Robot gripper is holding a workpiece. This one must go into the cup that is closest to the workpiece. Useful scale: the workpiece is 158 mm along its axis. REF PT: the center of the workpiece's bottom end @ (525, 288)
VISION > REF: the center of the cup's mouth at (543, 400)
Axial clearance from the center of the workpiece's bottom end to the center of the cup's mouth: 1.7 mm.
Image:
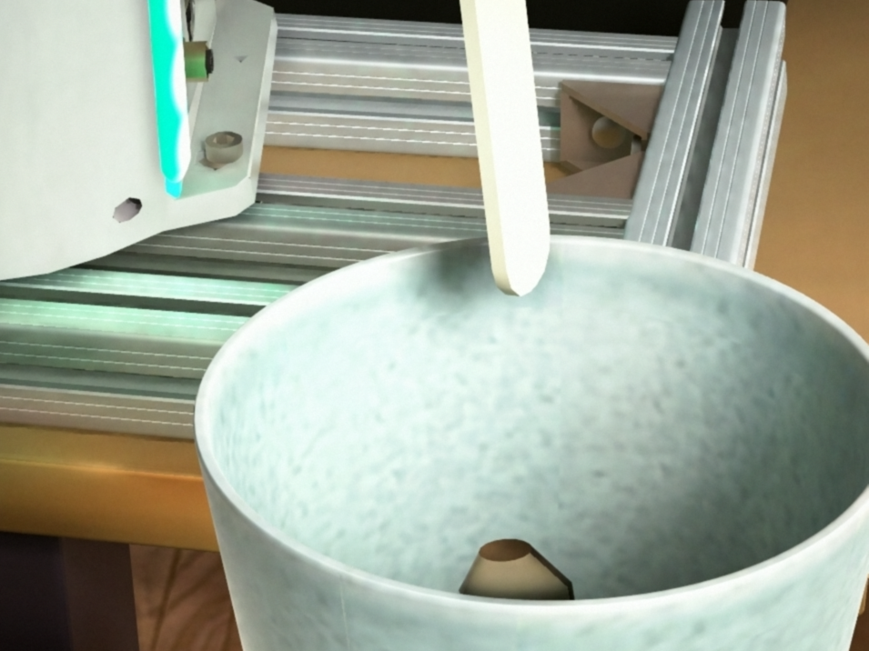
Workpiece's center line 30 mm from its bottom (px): (502, 81)
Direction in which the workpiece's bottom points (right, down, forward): [0.14, 0.88, 0.46]
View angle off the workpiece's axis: 64 degrees
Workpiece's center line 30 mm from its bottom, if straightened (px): (526, 85)
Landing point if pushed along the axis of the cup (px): (525, 299)
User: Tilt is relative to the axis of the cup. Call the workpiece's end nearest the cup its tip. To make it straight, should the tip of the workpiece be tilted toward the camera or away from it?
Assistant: The tip should be tilted 3° away from the camera.
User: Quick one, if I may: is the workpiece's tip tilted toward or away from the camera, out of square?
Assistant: Toward
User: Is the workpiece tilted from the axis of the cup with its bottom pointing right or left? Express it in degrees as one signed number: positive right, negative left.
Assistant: 6
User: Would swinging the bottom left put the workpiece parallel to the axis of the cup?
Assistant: Yes
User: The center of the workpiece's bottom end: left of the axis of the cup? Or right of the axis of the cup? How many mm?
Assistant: Left, 2.4 mm
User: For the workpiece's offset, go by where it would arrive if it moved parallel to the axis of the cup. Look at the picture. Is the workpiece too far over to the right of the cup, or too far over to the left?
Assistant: left
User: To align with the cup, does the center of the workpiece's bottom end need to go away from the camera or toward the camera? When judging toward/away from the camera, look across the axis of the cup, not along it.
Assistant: Toward
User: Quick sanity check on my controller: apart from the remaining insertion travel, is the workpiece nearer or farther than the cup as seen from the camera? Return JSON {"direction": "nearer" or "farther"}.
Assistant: {"direction": "farther"}
